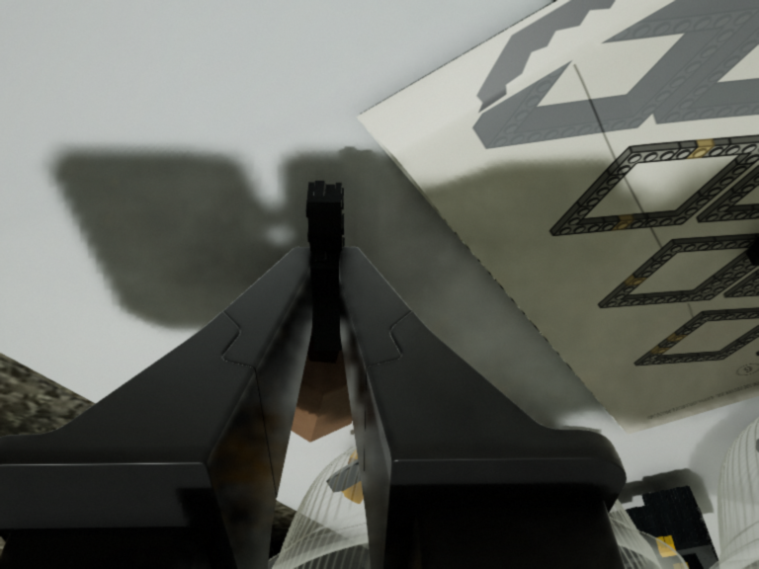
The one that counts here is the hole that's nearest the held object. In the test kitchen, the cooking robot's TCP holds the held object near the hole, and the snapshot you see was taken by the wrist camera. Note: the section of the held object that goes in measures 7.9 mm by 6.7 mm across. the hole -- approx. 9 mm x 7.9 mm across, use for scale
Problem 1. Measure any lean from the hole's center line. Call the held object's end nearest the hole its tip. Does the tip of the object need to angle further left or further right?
Further left

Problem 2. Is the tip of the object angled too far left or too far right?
Too far right

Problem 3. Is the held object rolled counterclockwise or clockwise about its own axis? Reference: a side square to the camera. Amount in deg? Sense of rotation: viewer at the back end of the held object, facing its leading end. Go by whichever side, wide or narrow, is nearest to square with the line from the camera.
4 deg clockwise

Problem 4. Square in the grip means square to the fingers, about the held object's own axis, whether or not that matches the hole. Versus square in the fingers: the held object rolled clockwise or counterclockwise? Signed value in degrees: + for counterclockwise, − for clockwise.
0

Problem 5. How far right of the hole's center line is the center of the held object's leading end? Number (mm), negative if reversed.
0.4

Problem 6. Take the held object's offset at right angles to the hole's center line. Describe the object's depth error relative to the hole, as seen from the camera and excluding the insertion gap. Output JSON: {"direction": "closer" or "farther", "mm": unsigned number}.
{"direction": "closer", "mm": 1.7}

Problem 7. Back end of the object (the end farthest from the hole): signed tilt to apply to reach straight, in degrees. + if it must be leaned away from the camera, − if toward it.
-3°
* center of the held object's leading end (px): (329, 340)
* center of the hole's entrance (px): (325, 349)
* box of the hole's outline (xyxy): [307, 335, 342, 364]
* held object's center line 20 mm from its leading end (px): (327, 284)
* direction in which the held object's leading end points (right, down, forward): [-0.03, 0.70, 0.71]
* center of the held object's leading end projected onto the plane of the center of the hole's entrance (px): (325, 355)
